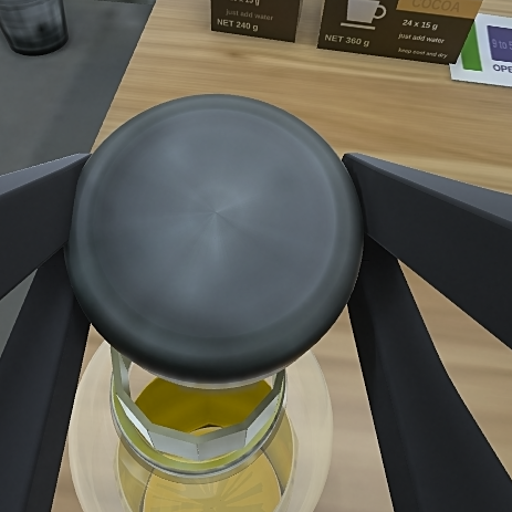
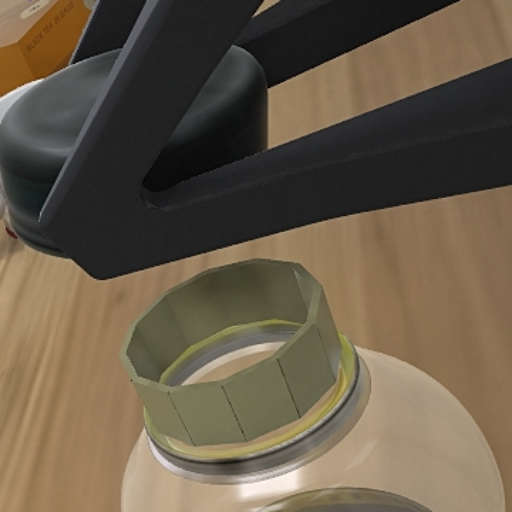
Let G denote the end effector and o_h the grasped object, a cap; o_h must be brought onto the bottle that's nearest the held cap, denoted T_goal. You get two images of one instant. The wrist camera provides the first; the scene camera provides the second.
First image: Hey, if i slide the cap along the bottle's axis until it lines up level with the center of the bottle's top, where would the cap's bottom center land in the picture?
(218, 325)
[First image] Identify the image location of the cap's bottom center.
(217, 251)
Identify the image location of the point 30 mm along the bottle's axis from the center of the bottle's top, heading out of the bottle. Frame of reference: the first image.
(194, 270)
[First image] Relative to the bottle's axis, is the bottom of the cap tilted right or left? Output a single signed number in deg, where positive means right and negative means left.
1.1
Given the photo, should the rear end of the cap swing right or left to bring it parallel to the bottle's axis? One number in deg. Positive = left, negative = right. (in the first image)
-1.1
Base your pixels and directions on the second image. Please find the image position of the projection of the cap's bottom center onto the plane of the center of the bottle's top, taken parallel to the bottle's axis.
(189, 320)
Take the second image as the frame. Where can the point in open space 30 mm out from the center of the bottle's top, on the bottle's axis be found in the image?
(155, 186)
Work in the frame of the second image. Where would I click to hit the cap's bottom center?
(132, 194)
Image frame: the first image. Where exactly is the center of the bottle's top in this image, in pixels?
(200, 346)
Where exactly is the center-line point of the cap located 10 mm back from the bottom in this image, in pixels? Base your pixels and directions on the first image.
(216, 232)
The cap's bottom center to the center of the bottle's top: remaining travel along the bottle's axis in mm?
28.8 mm
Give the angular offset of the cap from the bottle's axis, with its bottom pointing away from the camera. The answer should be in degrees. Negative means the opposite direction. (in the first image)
15.7
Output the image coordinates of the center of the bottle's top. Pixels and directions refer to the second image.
(214, 322)
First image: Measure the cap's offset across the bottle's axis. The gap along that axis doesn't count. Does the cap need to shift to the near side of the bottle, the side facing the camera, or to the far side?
near
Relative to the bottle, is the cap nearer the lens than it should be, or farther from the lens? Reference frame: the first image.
Farther
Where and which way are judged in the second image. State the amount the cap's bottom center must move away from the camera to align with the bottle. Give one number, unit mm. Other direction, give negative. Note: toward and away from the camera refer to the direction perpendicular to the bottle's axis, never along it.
-4.1
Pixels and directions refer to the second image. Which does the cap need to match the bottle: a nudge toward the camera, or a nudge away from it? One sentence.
It needs a nudge toward the camera.
